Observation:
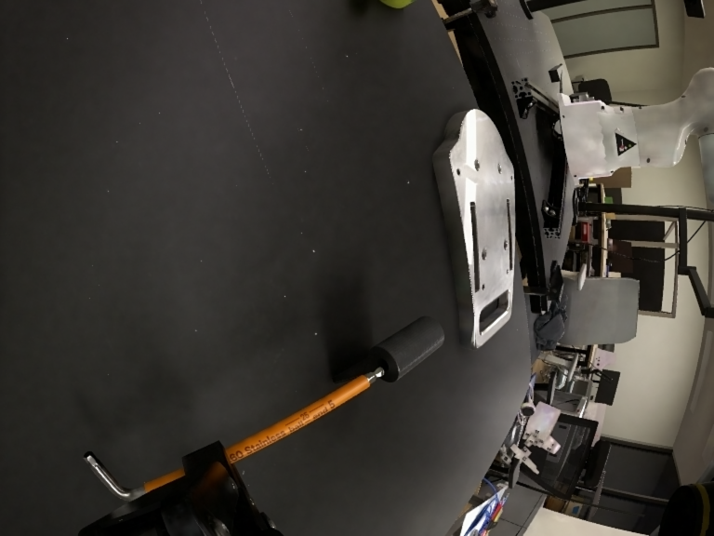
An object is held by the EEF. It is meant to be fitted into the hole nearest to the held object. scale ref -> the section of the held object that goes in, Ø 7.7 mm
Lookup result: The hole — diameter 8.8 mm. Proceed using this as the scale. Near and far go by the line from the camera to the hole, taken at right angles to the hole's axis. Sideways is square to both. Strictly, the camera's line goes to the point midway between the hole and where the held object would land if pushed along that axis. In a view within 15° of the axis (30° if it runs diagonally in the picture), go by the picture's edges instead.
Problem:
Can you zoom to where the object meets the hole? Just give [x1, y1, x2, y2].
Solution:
[320, 320, 420, 420]
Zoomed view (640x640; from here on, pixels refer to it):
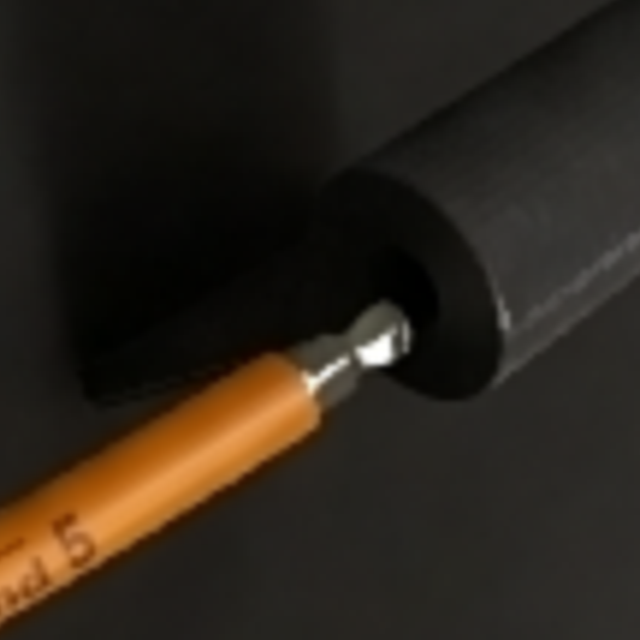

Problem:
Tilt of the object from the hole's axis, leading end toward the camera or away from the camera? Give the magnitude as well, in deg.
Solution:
Toward, 10°

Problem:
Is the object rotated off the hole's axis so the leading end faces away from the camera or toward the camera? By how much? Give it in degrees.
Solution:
Toward, 10°

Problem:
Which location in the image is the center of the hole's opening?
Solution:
x=402, y=288

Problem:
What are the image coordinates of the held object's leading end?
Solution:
x=398, y=321

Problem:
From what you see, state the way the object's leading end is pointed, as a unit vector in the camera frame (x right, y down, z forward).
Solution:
[0.80, -0.34, 0.50]

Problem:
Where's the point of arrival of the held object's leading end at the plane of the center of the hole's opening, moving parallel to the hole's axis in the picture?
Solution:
x=416, y=308

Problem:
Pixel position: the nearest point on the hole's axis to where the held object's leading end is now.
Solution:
x=384, y=300

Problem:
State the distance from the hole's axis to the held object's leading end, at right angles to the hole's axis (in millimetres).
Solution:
2.2 mm
